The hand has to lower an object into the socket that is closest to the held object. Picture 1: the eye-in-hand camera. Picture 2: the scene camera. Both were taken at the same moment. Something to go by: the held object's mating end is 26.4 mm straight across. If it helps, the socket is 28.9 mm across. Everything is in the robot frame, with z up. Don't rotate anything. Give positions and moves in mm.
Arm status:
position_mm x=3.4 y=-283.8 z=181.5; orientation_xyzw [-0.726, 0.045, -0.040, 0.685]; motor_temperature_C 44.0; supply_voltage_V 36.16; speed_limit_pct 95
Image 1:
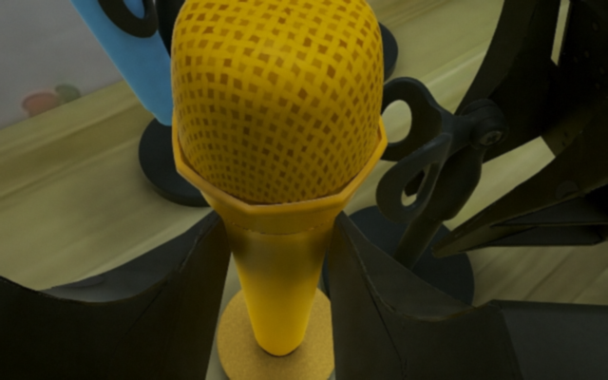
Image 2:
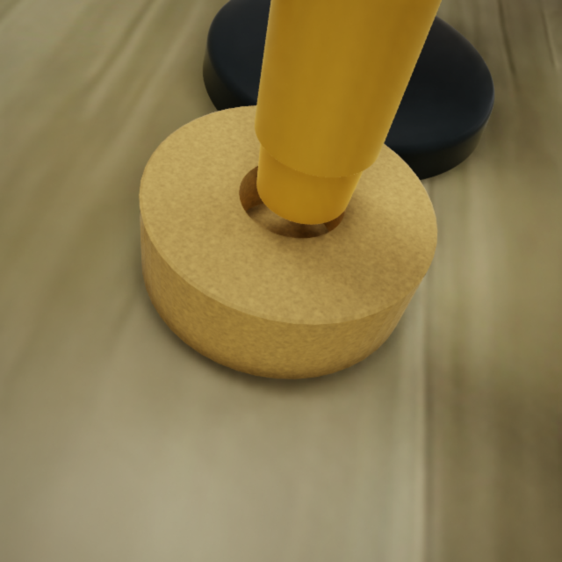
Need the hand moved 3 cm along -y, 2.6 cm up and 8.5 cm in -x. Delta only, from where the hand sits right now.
x=-85.0 y=-30.0 z=26.0
